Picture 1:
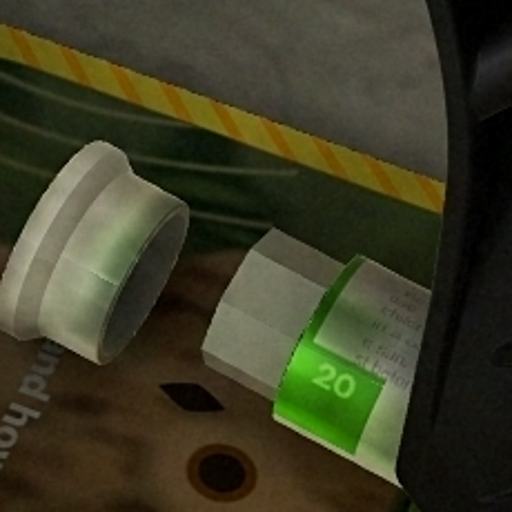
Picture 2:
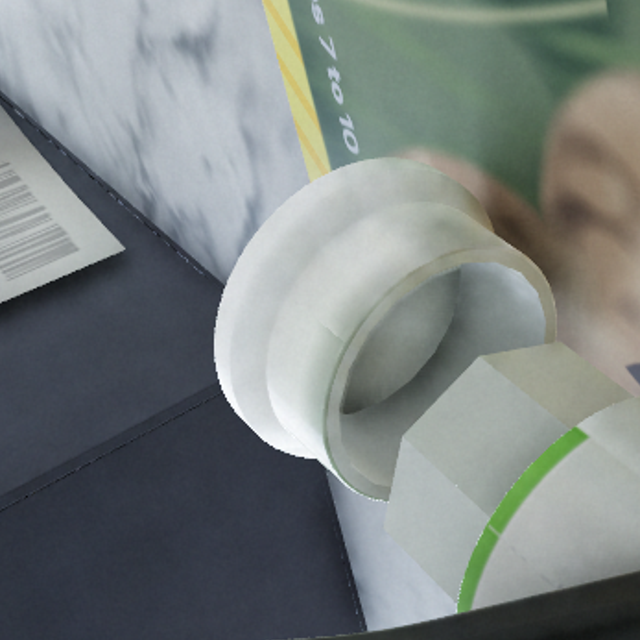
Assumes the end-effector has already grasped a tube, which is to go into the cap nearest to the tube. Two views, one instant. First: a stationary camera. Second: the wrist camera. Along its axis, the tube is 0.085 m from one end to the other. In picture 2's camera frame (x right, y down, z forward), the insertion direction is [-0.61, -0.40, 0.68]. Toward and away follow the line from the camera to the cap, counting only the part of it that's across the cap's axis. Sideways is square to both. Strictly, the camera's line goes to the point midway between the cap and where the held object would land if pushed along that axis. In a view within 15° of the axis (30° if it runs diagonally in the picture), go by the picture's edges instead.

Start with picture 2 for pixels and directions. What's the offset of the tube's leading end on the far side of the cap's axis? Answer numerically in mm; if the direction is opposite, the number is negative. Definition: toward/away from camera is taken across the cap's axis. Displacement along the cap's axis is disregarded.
-5.1
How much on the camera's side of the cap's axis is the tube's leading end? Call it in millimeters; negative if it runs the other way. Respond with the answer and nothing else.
5.1
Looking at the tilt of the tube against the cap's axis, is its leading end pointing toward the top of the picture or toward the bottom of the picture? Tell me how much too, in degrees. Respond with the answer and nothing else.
1° up
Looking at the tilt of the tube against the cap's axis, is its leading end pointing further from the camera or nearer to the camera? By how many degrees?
0°
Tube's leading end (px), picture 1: (238, 295)
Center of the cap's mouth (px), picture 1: (144, 284)
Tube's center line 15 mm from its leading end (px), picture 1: (323, 340)
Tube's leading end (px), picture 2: (494, 457)
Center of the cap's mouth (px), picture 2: (447, 377)
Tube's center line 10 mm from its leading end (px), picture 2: (565, 519)
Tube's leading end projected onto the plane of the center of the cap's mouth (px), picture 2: (401, 379)
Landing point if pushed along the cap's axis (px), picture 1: (157, 252)
